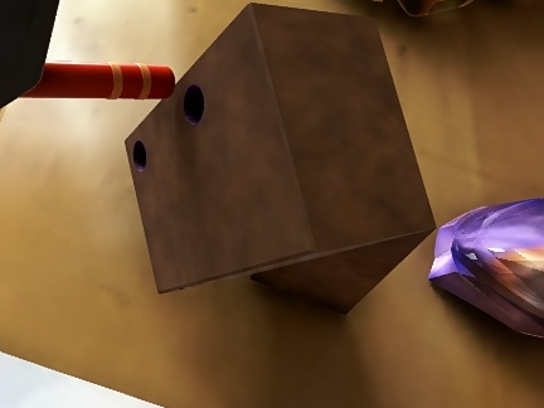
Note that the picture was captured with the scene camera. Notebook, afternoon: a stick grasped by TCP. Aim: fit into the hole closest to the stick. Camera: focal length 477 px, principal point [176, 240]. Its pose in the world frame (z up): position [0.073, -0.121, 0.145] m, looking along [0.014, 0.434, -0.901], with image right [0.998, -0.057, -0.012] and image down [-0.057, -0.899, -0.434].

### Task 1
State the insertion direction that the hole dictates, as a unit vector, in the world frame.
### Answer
[0.88, 0.28, -0.38]
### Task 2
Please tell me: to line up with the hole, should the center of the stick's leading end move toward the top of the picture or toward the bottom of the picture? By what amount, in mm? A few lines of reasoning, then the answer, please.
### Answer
Leading end at [169, 82], hole at [193, 104]
Gap along the axis ≈ 2.0 mm
Pushed straight in, it lands at [176, 82]
Its miss has a component of 21.8 px toward the top of the picture
Scale that way ≈ 4.65 px/mm
Offset = 21.8 / 4.65 = 4.7 mm
So: 4.7 mm down
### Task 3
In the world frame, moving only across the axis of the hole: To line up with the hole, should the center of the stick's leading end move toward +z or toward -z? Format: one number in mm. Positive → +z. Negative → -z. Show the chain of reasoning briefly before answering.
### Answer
Move toward the bottom of the picture ≈ 4.7 mm, along [-0.06, -0.73, -0.68]
Move away from the viewer ≈ -7.4 mm, along [-0.47, 0.62, -0.63]
z: 4.7 × -0.68 + -7.4 × -0.63 = 1.5 mm
So: 1.5
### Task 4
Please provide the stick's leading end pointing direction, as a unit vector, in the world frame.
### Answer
[0.85, 0.31, -0.42]
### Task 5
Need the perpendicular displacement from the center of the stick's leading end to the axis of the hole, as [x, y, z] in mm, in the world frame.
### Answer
[3.2, -8.0, 1.5]
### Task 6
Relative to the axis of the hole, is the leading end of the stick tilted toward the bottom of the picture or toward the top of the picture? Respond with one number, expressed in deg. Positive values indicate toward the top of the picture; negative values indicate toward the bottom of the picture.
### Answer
0
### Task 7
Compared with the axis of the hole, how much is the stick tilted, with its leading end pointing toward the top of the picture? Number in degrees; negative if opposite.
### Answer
0
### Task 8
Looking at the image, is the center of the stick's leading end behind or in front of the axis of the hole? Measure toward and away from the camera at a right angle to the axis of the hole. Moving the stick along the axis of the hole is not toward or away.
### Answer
behind
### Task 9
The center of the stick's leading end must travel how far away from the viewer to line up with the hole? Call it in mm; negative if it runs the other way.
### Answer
-7.4
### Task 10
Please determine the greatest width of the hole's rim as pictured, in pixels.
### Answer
40
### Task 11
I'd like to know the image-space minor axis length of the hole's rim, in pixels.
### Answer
20
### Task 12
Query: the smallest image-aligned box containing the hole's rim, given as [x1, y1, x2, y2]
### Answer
[183, 84, 204, 124]
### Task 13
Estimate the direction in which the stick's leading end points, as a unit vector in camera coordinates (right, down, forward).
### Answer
[0.84, -0.15, 0.52]
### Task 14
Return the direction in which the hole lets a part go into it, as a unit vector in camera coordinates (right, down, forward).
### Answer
[0.87, -0.14, 0.48]
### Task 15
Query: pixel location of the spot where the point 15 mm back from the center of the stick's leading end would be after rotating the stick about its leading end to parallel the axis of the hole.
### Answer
[107, 81]
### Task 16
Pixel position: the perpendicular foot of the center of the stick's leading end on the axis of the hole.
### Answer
[185, 104]
